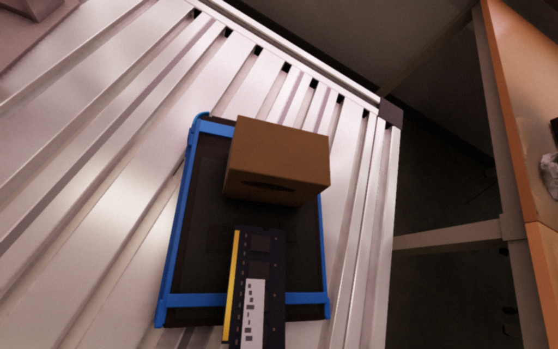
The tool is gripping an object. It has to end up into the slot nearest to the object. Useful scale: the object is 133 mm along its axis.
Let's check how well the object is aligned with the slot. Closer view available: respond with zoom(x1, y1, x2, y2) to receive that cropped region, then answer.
zoom(130, 59, 420, 349)
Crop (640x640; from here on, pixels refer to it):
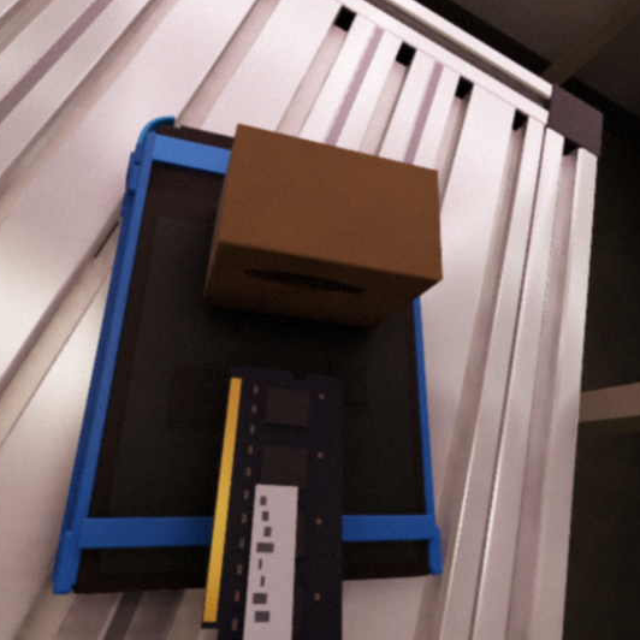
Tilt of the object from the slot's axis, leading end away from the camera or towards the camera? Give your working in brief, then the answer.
Leading end at (288, 371)
50 mm back along its center line: (274, 597)
If it were straight, that would be at (268, 594)
The difference has a component of 4.4 px towards the camera
At about 0.81 px/mm, that's 4.4 / 0.81 = 5.4 mm
Its tail end leans asin(5.4 / 50) = 6° that way, so its leading end points away from the camera
Answer: Away
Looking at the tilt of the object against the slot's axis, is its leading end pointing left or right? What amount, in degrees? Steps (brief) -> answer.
Leading end at (288, 371)
50 mm back along its center line: (274, 597)
If it were straight, that would be at (268, 594)
The difference has a component of 6.4 px right
At about 4.56 px/mm, that's 6.4 / 4.56 = 1.4 mm
Its tail end leans asin(1.4 / 50) = 2° that way, so its leading end points left
Answer: Left, 2°
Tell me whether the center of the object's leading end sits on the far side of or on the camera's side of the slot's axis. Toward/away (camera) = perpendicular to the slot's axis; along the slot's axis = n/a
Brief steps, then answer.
Leading end at (288, 371), slot at (306, 281)
Gap along the axis ≈ 25.2 mm
Pushed straight in, it lands at (295, 284)
Its miss has a component of 3.0 px away from the camera
Scale that way ≈ 1.32 px/mm
Offset = 3.0 / 1.32 = 2.3 mm
Answer: Far side
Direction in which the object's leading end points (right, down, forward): [0.02, -0.85, 0.52]
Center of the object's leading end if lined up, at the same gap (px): (299, 370)
